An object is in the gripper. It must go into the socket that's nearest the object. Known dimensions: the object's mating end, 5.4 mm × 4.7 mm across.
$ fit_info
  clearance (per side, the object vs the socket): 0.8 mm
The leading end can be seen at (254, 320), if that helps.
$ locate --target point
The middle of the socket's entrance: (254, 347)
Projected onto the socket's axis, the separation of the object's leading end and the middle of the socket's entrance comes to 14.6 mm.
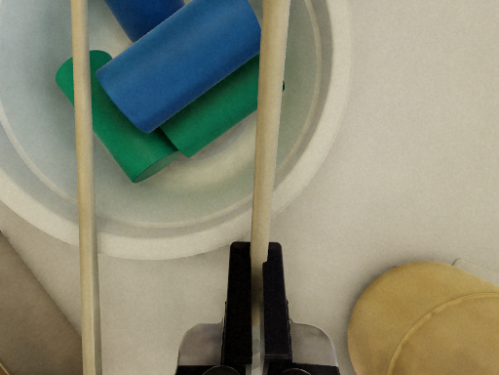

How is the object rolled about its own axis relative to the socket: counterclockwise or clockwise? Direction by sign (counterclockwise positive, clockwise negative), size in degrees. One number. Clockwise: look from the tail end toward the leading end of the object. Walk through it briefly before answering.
Across its leading end, its midline runs from (247, 321) to (260, 320)
Matched to the socket, that would run from (247, 323) to (260, 318)
So it's rolled about 21° clockwise
Answer: -21
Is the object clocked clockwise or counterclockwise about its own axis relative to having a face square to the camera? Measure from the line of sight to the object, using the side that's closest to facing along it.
counterclockwise
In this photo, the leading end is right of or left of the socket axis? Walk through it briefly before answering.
Leading end at (254, 320), socket at (254, 347)
Gap along the axis ≈ 14.6 mm
Pushed straight in, it lands at (252, 346)
Its miss has a component of 1.5 px left
Scale that way ≈ 2.42 px/mm
Offset = 1.5 / 2.42 = 0.6 mm
Answer: left
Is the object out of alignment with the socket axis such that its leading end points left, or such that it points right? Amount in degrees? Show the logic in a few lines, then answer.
Leading end at (254, 320)
50 mm back along its center line: (260, 222)
If it were straight, that would be at (259, 207)
The difference has a component of 1.7 px right
At about 3.23 px/mm, that's 1.7 / 3.23 = 0.5 mm
Its tail end leans asin(0.5 / 50) = 1° that way, so its leading end points left
Answer: left, 1 degree
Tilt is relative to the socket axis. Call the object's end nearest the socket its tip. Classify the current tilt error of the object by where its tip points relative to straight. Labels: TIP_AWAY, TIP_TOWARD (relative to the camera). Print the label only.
TIP_AWAY
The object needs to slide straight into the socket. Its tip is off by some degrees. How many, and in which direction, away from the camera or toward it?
9 degrees, away from the camera.
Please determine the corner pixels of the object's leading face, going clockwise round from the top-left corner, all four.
(246, 316), (259, 315), (261, 325), (247, 327)
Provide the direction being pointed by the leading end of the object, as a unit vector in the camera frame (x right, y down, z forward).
[-0.03, 0.84, 0.54]
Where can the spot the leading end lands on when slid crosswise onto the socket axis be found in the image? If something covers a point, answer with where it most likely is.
(255, 321)
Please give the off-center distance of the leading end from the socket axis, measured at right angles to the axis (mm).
0.6 mm
